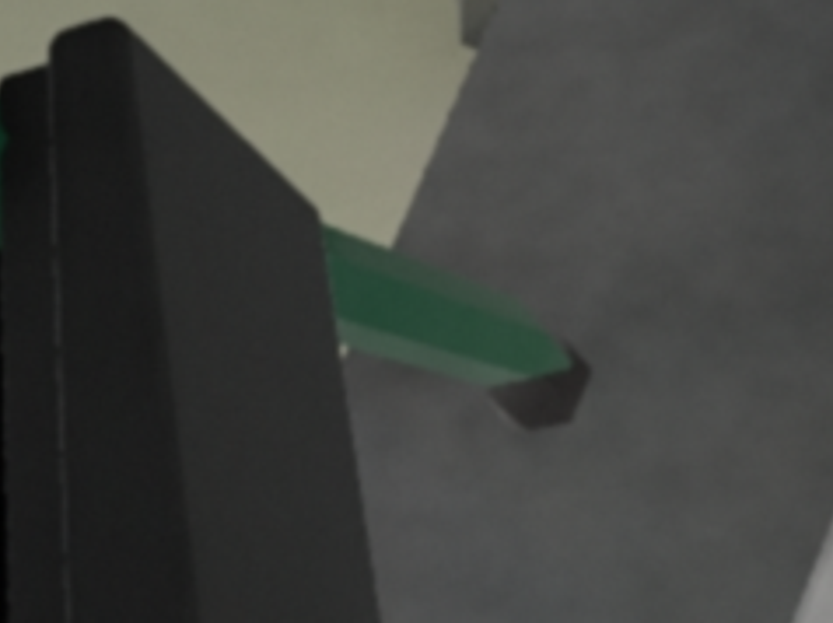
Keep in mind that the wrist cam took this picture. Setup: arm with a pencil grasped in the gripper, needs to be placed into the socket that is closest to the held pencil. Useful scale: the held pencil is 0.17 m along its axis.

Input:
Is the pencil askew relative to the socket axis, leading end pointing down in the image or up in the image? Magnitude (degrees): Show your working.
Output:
Leading end at (566, 363)
30 mm back along its center line: (451, 325)
If it were straight, that would be at (445, 247)
The difference has a component of 75.5 px down in the image
At about 12.7 px/mm, that's 75.5 / 12.7 = 5.9 mm
Its back end leans asin(5.9 / 30) = 11° that way, so its leading end points up in the image
Answer: 11° up
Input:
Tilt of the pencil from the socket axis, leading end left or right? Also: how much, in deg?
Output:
0°
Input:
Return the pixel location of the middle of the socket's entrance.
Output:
(536, 381)
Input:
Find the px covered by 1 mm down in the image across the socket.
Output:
11.2
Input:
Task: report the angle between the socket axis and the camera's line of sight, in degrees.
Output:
25
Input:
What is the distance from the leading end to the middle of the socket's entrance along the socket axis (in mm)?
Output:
2.1
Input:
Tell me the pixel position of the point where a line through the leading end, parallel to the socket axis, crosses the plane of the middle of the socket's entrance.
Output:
(574, 370)
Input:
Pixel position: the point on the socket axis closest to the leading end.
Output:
(528, 374)
